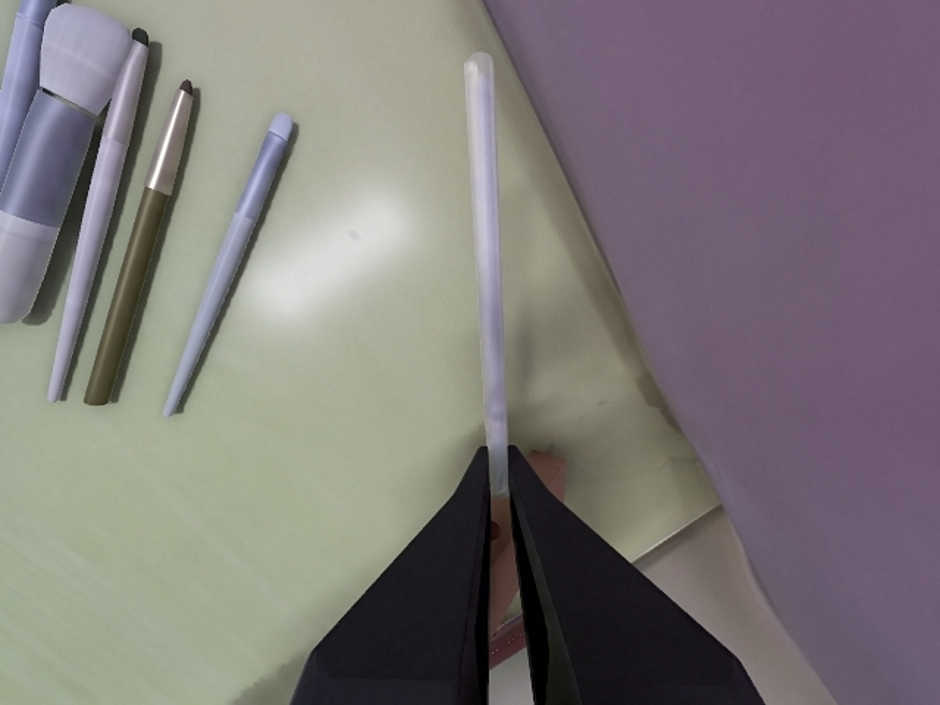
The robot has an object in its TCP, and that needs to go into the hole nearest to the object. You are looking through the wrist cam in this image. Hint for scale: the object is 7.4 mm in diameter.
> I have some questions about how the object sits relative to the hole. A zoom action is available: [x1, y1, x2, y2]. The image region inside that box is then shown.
[390, 380, 570, 560]
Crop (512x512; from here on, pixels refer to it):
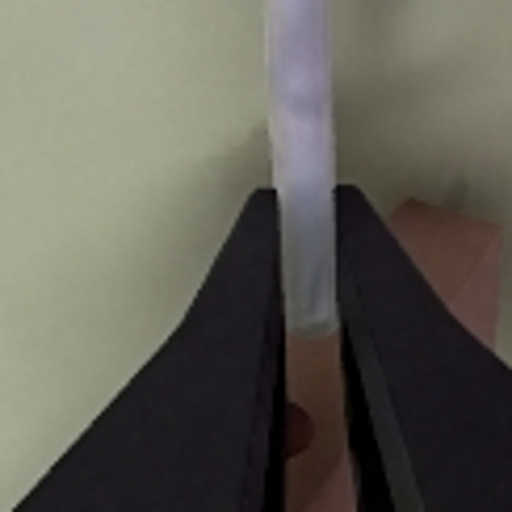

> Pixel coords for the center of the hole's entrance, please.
(273, 427)

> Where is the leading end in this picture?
(311, 325)

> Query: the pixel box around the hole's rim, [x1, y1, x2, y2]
[231, 397, 315, 459]

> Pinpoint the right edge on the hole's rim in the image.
(315, 429)

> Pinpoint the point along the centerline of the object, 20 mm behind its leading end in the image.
(304, 190)

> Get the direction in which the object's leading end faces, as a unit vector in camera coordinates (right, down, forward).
[0.07, 0.95, 0.29]

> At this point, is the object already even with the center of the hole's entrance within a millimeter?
no

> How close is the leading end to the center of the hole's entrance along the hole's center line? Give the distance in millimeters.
15.4 mm

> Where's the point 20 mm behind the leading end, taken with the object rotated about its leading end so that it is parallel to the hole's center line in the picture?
(314, 180)

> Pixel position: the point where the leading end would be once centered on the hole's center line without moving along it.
(274, 322)

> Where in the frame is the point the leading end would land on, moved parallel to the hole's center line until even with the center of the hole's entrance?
(309, 430)

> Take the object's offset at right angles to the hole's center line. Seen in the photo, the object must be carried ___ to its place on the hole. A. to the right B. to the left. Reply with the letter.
B

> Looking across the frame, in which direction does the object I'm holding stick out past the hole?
To the right.

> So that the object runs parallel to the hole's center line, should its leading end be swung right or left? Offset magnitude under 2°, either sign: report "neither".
left

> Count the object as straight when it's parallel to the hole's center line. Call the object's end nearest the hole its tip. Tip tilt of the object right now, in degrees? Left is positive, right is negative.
-3°

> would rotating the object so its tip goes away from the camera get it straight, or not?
no

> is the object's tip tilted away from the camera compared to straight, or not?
yes
